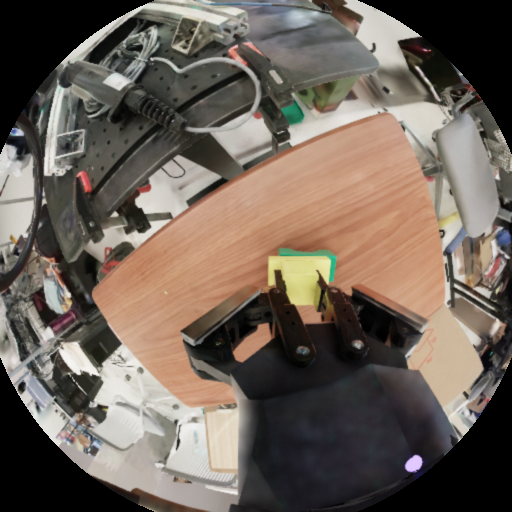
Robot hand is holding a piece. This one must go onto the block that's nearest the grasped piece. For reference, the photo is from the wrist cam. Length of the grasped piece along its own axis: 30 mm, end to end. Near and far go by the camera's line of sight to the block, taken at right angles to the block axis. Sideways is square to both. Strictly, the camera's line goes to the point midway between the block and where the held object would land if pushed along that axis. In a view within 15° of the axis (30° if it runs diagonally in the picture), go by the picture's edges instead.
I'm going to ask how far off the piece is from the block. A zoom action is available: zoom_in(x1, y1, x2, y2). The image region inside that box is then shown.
zoom_in(230, 200, 390, 360)
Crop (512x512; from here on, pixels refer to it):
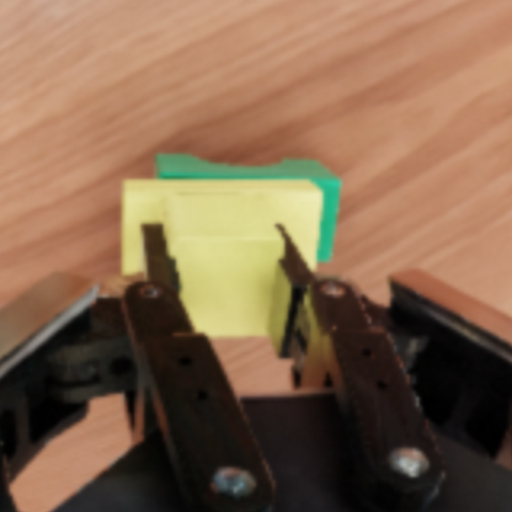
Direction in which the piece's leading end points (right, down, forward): [0.05, -0.33, 0.94]
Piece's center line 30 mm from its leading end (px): (222, 290)
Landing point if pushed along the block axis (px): (205, 237)
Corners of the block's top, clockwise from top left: (122, 190), (324, 190), (314, 280), (122, 282)
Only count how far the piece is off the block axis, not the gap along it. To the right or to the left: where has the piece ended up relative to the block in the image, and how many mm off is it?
To the left, 5.0 mm
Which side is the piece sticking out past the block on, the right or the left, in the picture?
left
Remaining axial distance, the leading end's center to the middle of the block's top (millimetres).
Can't tell exactly from this far: roughly 0 to 9 mm. A closer look would help.
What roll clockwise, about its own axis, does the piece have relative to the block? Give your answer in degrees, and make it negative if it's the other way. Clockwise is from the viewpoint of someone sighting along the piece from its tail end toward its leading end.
1
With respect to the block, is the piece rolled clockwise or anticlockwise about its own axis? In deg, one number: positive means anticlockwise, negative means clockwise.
-1
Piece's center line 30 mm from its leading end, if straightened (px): (220, 281)
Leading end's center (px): (206, 239)
